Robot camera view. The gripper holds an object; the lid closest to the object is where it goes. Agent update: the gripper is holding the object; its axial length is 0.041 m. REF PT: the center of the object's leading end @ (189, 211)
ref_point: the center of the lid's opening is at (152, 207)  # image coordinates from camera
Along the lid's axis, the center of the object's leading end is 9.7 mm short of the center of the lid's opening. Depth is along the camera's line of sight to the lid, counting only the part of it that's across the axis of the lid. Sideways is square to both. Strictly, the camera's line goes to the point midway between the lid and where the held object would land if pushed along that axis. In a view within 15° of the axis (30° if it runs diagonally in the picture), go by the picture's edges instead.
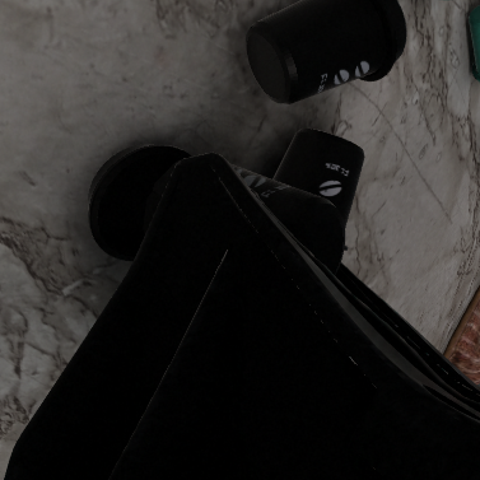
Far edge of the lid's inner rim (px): (183, 234)
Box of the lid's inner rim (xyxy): [98, 154, 201, 255]
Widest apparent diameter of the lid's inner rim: 115 px
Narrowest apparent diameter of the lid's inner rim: 88 px
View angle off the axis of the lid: 41 deg
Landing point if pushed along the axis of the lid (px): (170, 195)
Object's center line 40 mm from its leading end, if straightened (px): (295, 292)
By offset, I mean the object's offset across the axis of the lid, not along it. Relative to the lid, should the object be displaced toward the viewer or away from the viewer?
Toward the viewer
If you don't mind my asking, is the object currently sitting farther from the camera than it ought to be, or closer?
farther
